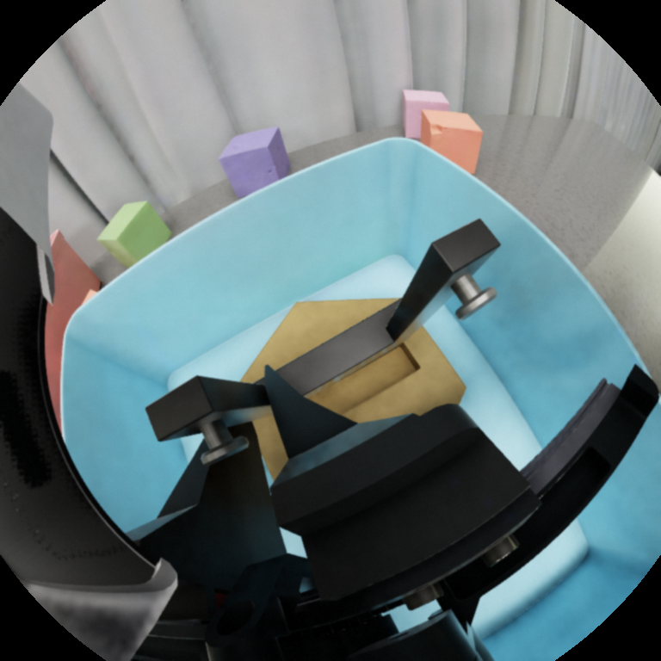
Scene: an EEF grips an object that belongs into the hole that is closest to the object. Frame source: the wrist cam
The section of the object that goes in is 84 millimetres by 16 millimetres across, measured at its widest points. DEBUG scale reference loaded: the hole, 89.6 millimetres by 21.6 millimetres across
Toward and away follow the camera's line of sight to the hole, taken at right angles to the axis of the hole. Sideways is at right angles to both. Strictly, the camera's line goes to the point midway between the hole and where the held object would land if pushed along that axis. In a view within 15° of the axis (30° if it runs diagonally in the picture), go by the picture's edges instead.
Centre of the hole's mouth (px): (346, 391)
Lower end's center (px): (337, 365)
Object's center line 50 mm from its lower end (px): (332, 351)
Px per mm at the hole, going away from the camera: 1.7
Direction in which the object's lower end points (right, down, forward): [0.06, 0.23, 0.97]
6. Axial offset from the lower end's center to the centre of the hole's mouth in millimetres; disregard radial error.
Hard to tell from nearly end-on: probably 0 to 17 mm. A side view would settle it.
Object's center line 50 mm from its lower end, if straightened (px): (320, 324)
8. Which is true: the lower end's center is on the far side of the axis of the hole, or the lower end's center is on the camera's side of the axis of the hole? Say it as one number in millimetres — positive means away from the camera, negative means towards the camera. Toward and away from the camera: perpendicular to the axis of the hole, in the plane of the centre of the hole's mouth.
13
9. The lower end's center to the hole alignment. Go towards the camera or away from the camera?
Towards
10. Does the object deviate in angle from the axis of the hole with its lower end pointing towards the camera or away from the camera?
Away
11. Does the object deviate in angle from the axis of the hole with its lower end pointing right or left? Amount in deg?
Left, 0.2°
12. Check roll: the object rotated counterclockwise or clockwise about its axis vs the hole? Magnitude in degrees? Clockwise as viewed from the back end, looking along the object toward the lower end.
Counterclockwise, 1.0°
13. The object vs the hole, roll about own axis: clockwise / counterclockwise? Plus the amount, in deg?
Counterclockwise, 1.0°
